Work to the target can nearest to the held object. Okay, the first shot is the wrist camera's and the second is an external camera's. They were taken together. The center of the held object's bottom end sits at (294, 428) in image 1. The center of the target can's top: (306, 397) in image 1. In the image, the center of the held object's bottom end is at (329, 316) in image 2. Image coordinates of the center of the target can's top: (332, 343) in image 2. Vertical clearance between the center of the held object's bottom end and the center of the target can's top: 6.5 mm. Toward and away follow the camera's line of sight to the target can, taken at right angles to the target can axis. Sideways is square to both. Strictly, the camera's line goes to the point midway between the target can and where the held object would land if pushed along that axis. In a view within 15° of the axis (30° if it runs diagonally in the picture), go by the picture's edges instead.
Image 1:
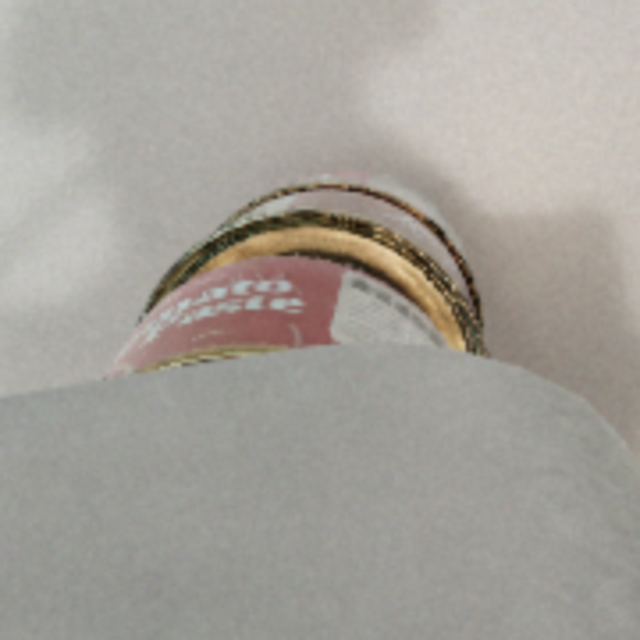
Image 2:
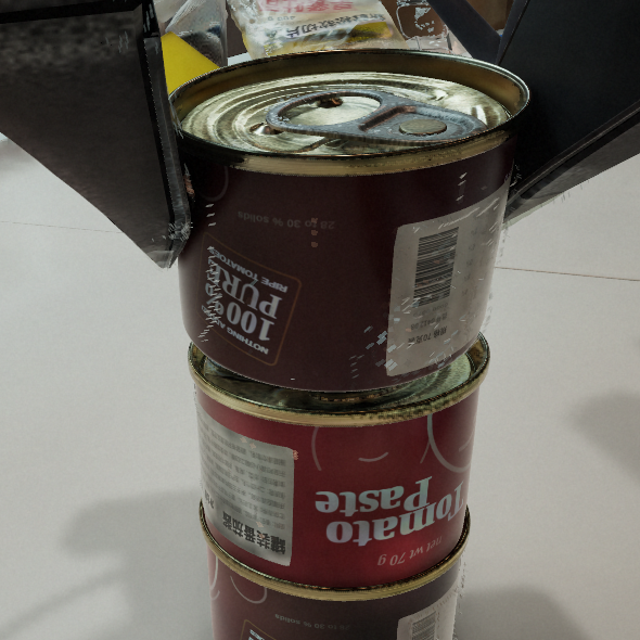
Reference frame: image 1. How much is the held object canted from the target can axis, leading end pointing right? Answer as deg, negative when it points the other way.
-4
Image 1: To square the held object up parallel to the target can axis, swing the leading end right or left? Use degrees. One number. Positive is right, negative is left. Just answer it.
4
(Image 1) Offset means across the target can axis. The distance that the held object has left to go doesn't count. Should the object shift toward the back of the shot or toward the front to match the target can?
Toward the front
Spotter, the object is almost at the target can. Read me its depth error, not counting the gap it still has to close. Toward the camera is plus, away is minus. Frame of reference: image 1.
-3.0 mm
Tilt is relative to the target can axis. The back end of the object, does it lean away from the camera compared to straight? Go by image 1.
Yes
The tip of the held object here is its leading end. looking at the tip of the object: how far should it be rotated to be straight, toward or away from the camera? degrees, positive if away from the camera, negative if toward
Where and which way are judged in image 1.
+7°
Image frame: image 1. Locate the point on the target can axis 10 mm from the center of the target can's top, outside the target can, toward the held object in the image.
(298, 416)
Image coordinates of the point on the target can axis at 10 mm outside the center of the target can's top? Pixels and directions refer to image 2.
(333, 292)
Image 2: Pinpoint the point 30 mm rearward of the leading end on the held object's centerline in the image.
(339, 152)
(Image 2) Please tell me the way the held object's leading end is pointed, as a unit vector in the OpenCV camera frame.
[0.10, 0.80, 0.59]
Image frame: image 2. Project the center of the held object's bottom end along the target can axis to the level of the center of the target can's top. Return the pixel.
(328, 349)
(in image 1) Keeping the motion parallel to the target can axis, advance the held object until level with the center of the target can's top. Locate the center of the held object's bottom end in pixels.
(299, 415)
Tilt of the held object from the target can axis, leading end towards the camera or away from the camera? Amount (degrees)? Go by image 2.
Away, 8°
